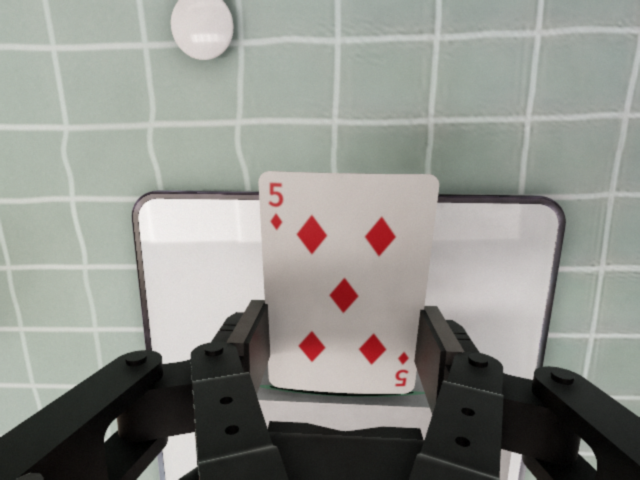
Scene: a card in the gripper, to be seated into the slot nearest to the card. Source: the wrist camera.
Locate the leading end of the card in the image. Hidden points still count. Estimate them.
[340, 391]
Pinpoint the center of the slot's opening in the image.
[341, 392]
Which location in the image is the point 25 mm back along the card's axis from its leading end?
[342, 337]
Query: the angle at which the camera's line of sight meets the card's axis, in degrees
47
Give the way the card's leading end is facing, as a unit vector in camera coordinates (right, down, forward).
[-0.01, 0.92, 0.39]
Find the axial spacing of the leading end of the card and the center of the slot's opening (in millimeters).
4.9
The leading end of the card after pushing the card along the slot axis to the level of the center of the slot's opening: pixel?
[340, 402]
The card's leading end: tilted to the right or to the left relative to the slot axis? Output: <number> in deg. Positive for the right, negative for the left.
0
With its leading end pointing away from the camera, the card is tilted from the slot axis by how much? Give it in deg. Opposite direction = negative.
9
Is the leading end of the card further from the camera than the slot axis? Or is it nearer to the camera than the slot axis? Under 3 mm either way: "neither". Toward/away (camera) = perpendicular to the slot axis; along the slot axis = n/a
nearer
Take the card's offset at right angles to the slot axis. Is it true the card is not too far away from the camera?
Yes
